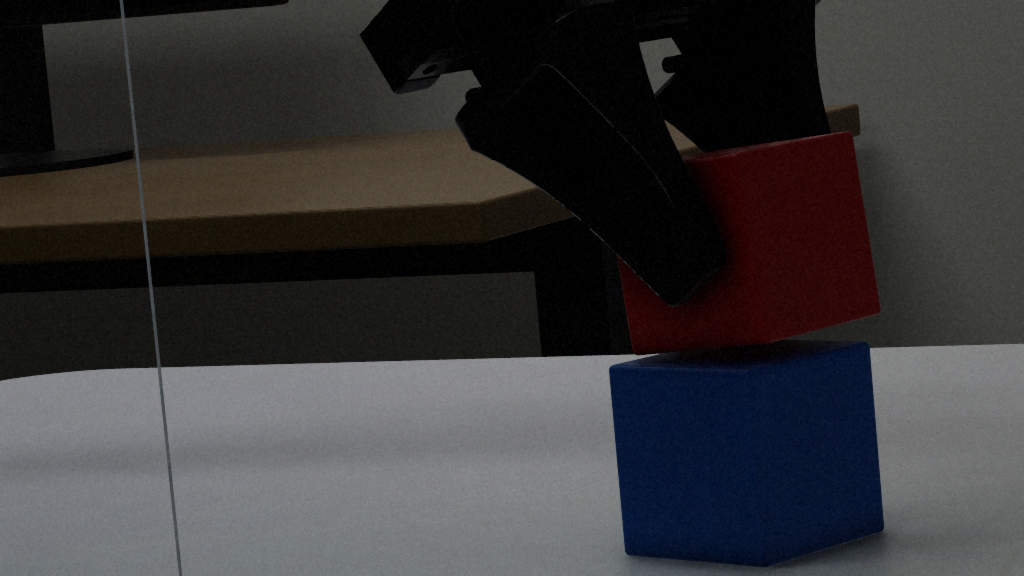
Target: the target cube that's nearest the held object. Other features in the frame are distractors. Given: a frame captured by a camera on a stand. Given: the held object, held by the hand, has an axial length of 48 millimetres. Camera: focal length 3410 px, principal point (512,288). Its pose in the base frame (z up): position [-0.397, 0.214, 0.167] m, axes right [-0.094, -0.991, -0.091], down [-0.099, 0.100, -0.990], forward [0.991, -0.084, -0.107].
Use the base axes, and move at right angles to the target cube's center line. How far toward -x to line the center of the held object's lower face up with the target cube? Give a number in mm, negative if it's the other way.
+4.8
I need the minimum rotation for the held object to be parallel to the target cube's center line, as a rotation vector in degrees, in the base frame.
[4, -3, 0]
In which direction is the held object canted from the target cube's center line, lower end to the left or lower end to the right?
Right
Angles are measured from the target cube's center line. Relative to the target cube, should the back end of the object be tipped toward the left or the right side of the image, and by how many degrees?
Toward the right side, 4 degrees
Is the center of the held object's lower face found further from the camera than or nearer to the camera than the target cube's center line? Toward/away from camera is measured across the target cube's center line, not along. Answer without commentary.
Further
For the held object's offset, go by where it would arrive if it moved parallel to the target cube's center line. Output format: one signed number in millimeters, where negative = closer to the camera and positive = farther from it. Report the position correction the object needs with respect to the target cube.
-5.7
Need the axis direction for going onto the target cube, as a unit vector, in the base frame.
[0.00, 0.00, -1.00]
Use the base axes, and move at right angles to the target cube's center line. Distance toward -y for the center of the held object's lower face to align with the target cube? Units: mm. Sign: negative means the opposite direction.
-6.1
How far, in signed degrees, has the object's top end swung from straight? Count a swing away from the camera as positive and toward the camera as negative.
+3°
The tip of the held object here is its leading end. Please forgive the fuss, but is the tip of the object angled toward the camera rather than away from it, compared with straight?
Yes
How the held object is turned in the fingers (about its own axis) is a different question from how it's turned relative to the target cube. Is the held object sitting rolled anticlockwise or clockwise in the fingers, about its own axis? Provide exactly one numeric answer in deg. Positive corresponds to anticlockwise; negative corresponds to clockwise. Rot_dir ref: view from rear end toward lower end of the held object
+1
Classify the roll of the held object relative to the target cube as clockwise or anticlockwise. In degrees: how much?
Anticlockwise, 2°
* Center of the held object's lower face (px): (757,335)
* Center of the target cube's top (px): (738,353)
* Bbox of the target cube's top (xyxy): [605, 336, 872, 370]
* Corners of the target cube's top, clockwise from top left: (605,365), (728,336), (872,340), (749,370)
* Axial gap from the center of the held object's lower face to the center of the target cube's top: 3.5 mm
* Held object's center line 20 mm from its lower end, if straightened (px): (751,258)
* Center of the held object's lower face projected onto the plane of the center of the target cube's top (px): (759,348)
